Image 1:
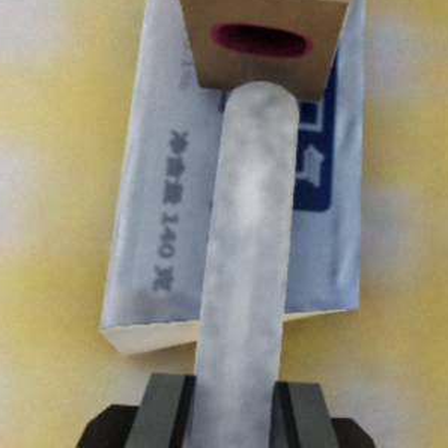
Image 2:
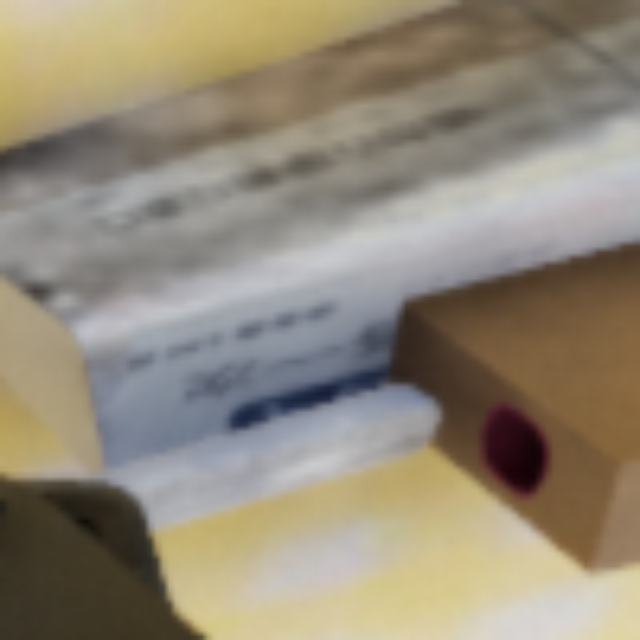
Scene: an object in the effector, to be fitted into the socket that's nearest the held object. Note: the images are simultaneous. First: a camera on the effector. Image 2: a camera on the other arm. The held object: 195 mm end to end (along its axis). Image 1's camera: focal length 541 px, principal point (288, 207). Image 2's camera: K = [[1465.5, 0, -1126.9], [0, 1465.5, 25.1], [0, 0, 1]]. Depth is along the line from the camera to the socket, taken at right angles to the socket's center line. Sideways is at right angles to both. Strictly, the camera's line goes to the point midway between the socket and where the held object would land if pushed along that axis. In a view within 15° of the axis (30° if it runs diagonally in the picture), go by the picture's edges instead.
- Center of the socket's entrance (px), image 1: (261, 41)
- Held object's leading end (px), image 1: (266, 83)
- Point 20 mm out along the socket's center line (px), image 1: (248, 148)
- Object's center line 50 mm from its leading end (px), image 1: (231, 346)
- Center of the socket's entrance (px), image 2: (514, 450)
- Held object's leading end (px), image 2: (432, 410)
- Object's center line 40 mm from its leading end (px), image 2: (186, 479)
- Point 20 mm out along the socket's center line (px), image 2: (377, 482)
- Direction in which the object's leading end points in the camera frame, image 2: [0.93, -0.33, -0.13]
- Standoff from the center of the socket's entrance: 2.6 mm
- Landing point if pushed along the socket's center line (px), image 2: (449, 406)
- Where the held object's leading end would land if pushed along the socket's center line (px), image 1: (267, 71)
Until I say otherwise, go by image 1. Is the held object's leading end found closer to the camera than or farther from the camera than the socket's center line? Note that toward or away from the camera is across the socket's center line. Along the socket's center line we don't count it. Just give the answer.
Farther
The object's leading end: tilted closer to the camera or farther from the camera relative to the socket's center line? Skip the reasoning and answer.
Farther
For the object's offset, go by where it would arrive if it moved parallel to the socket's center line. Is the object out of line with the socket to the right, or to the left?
right
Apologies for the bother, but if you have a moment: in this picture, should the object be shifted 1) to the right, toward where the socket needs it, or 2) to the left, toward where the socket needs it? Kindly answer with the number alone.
2
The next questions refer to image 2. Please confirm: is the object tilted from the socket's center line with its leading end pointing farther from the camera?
Yes
